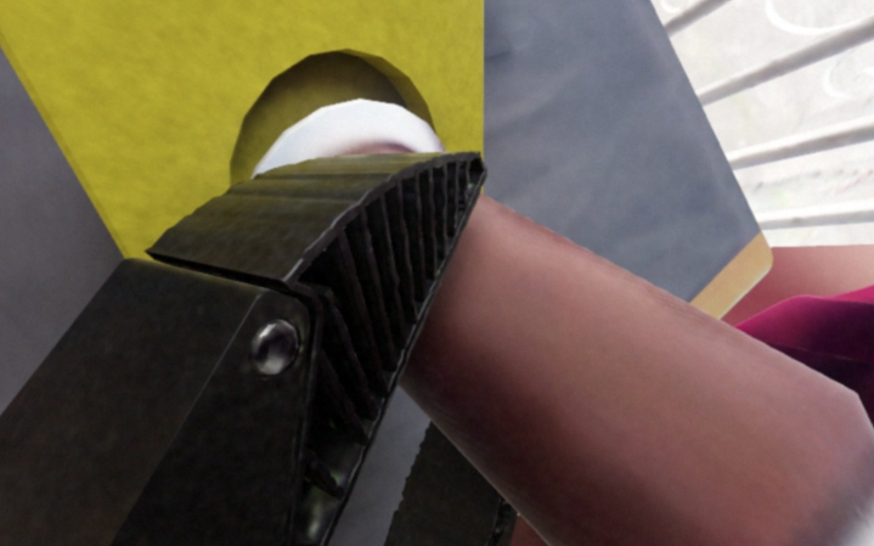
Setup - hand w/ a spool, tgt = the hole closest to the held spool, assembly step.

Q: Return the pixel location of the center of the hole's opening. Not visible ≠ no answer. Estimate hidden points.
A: (353, 184)
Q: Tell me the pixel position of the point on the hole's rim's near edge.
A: (239, 126)
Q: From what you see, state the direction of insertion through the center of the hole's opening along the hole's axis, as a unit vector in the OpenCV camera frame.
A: [-0.66, -0.35, 0.67]
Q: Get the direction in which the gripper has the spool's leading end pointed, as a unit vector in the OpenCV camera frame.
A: [-0.59, -0.45, 0.67]
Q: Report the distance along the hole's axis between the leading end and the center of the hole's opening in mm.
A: 7 mm
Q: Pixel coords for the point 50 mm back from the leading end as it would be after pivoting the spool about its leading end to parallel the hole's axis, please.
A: (471, 279)
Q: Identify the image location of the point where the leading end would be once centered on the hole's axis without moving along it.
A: (365, 189)
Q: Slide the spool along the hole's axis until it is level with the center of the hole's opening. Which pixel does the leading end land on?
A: (347, 215)
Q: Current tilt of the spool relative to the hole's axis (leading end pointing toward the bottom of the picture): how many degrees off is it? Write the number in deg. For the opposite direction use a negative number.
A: -7
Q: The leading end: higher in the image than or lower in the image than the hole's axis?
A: Lower
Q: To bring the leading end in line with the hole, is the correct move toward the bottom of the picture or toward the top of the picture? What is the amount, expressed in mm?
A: Up, 11 mm
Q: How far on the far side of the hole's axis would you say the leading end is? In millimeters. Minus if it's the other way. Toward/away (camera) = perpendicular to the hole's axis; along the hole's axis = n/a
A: 3
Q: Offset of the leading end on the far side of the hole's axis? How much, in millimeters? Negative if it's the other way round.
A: 3
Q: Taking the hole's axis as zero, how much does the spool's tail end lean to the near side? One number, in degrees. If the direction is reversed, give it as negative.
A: 1
